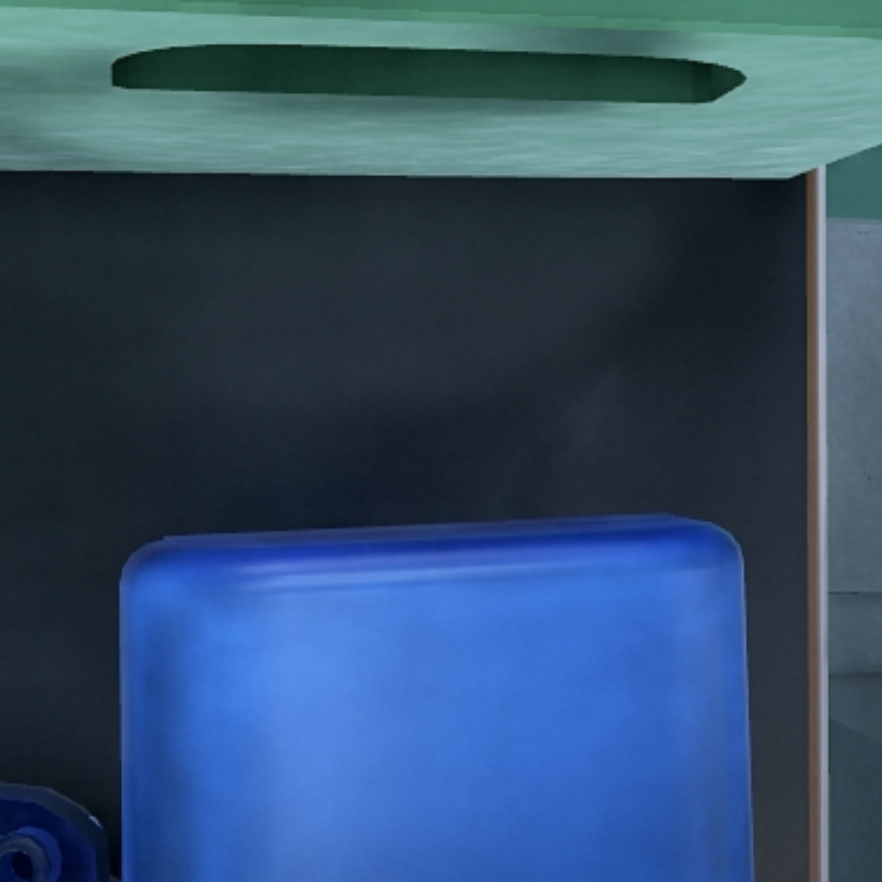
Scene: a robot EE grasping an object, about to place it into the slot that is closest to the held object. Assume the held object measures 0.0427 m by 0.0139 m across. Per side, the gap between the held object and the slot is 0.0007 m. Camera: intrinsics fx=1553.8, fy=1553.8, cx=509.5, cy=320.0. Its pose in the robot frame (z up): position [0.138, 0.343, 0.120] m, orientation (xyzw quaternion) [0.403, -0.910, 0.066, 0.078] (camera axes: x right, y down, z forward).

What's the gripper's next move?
Turn the object 4.2 deg counterclockwise, as seen from its rear end. Then slide it straight in.
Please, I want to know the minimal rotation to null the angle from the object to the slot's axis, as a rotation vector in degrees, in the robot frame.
[0, 0, 0]
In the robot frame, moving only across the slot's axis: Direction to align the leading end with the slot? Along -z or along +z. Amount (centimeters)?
0.0 cm
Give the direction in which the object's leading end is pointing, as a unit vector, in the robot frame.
[0.75, -0.66, -0.01]
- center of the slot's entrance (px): (441, 74)
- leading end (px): (450, 529)
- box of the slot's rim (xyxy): [111, 43, 744, 103]
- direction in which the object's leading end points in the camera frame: [-0.03, -1.00, 0.06]
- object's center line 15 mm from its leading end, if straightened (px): (453, 755)
